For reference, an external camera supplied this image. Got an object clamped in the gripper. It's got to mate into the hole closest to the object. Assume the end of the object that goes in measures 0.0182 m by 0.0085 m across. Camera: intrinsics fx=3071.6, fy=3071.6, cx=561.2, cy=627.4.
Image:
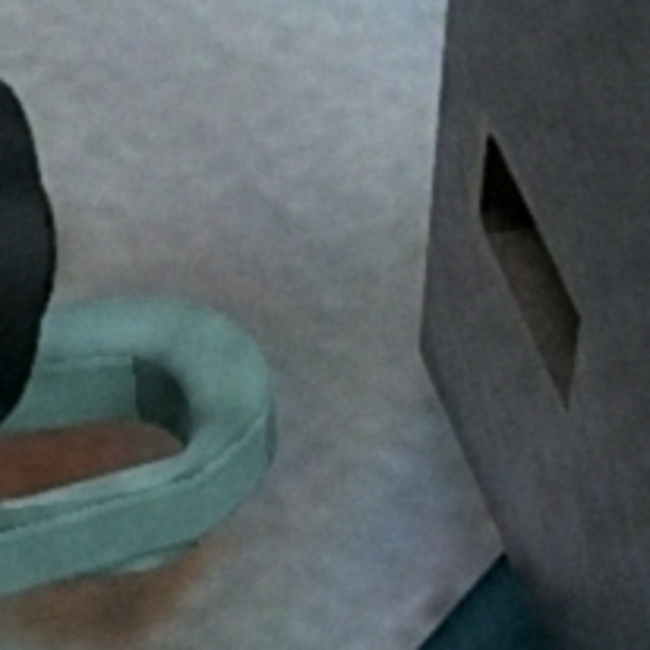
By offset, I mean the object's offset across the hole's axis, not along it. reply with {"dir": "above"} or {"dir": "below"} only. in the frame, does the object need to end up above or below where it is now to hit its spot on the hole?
{"dir": "above"}

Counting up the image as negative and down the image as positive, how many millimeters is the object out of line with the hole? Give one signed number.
+5.0 mm

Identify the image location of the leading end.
[271, 390]

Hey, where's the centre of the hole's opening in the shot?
[527, 266]

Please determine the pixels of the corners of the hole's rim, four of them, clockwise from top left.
[487, 120], [581, 317], [567, 413], [477, 219]

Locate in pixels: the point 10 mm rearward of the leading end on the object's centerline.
[130, 422]

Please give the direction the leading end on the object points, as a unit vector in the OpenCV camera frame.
[0.94, -0.24, 0.26]

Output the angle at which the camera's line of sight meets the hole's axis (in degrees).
73

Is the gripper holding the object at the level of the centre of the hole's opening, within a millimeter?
no

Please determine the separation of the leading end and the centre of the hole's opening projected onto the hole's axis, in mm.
19.7

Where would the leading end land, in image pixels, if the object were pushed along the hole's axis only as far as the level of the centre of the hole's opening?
[539, 335]

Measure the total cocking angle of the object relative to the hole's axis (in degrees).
2
